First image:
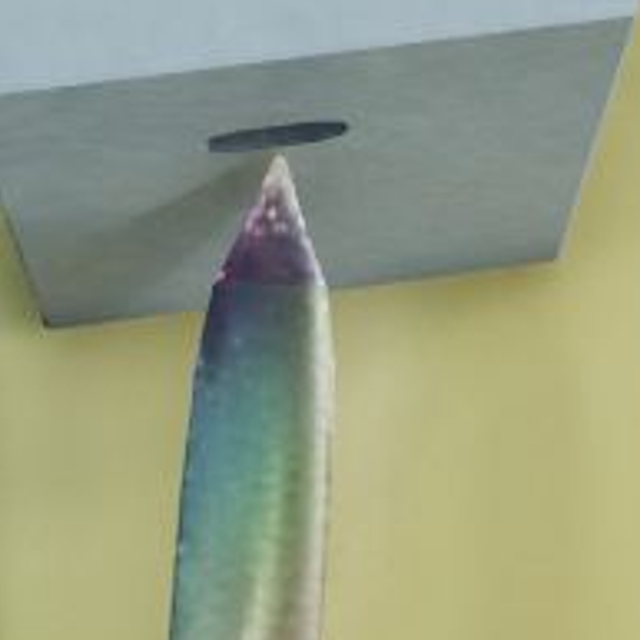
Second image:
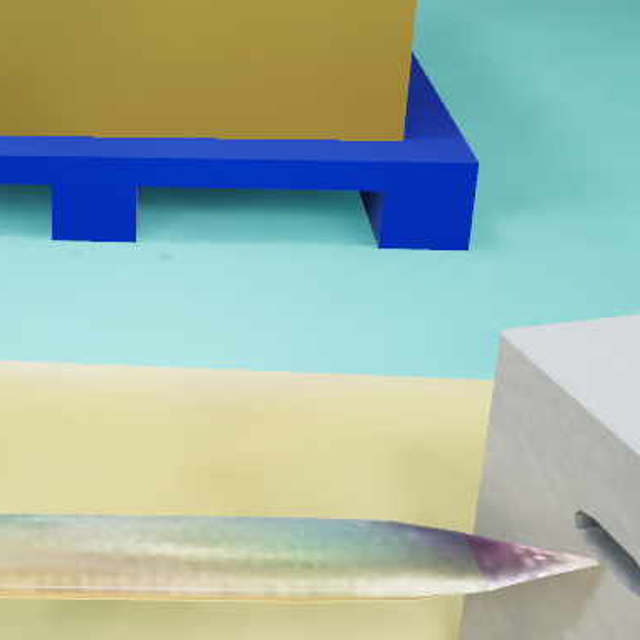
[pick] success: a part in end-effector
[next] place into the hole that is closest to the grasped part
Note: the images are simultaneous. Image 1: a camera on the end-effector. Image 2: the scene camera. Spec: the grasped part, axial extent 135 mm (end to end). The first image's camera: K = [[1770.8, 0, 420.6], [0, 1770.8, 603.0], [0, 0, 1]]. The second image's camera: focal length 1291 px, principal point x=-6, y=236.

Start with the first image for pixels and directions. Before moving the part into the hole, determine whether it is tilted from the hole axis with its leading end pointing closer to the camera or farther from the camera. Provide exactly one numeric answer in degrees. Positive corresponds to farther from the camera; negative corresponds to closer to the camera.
1

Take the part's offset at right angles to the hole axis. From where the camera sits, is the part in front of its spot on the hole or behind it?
behind

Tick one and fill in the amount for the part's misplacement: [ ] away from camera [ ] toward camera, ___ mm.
Away from camera, 1.0 mm
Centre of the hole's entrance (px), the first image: x=276, y=137
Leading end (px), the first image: x=279, y=155
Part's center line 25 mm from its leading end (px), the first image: x=263, y=377
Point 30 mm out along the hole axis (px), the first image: x=322, y=402
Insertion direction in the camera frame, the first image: [-0.17, -0.96, 0.22]
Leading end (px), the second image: x=597, y=562
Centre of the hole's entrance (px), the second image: x=610, y=553
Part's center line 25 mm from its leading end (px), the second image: x=390, y=559
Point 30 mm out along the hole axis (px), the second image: x=380, y=585
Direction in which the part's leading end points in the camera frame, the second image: [1.00, 0.00, -0.06]
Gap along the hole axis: 1.7 mm
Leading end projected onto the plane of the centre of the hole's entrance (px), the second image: x=610, y=560
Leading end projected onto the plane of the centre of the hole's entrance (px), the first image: x=277, y=141

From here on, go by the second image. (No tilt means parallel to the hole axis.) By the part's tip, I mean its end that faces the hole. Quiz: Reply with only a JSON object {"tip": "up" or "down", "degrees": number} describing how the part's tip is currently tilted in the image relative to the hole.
{"tip": "down", "degrees": 9}

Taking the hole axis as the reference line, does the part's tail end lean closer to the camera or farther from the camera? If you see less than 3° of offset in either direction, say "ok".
Farther

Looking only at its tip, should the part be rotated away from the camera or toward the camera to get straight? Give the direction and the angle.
Away from the camera, 10°
